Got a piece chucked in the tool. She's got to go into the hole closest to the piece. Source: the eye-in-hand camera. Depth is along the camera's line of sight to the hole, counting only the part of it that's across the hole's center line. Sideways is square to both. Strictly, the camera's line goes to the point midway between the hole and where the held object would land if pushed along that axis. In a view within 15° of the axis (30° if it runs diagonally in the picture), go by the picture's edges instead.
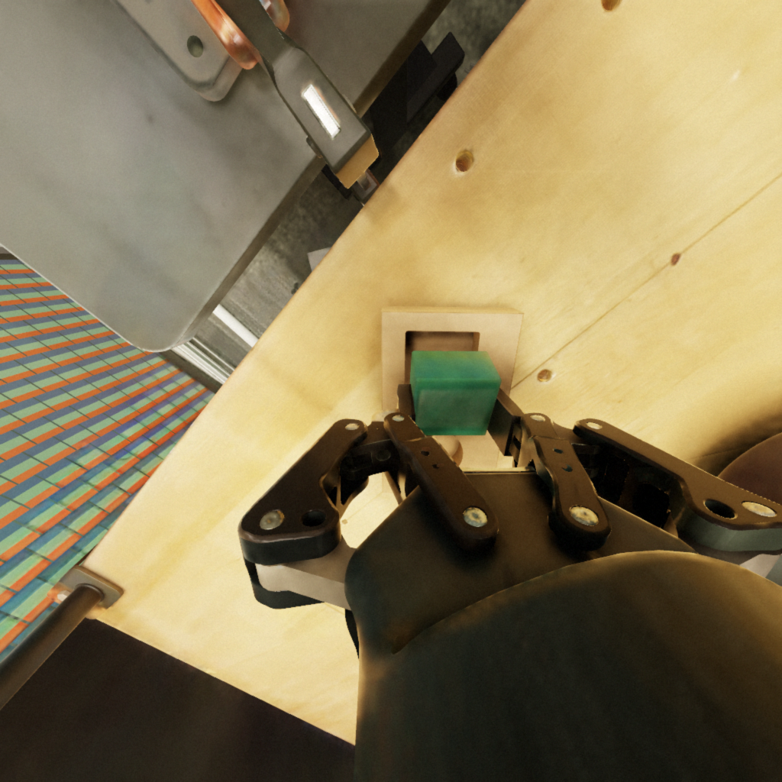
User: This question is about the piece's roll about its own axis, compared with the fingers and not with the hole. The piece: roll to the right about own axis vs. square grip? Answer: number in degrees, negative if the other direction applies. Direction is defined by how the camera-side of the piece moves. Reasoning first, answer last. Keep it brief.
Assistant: Across its leading end, its midline runs from (409, 378) to (480, 378)
Square in the fingers, that would run from (409, 379) to (480, 378)
So it's rolled about 1° to the right
Final answer: 1
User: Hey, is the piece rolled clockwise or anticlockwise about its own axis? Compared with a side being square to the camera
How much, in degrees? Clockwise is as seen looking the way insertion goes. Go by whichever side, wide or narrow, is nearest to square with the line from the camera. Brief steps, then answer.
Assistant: Across its leading end, its midline runs from (409, 378) to (480, 378)
Square to the camera, that would run from (410, 388) to (480, 368)
So it's rolled about 20° clockwise
Final answer: clockwise, 20°
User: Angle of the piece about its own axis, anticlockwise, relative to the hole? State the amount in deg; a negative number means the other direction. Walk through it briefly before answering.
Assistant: Across its leading end, its midline runs from (409, 378) to (480, 378)
Matched to the hole, that would run from (409, 379) to (480, 378)
So it's rolled about 1° clockwise
Final answer: -1
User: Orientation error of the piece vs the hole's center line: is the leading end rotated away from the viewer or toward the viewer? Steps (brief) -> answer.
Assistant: Leading end at (445, 378)
20 mm back along its center line: (451, 402)
If it were straight, that would be at (449, 393)
The difference has a component of 9.1 px away from the viewer
At about 1.8 px/mm, that's 9.1 / 1.8 = 5.1 mm
Its back end leans asin(5.1 / 20) = 15° that way, so its leading end points toward the viewer
Final answer: toward
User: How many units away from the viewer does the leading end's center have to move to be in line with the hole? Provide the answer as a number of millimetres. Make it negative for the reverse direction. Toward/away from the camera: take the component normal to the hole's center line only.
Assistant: -4.8
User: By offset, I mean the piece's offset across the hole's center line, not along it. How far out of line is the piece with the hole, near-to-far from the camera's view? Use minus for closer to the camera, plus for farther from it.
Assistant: +4.8 mm
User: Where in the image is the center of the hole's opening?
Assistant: (440, 364)
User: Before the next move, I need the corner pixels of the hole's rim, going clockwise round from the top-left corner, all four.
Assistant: (405, 330), (480, 331), (472, 395), (403, 394)
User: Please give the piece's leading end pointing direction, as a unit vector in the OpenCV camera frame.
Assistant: [-0.02, -0.62, 0.79]
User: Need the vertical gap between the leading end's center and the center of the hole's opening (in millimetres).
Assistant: 11.1 mm
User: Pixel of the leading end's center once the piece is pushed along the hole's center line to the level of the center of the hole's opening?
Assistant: (442, 371)
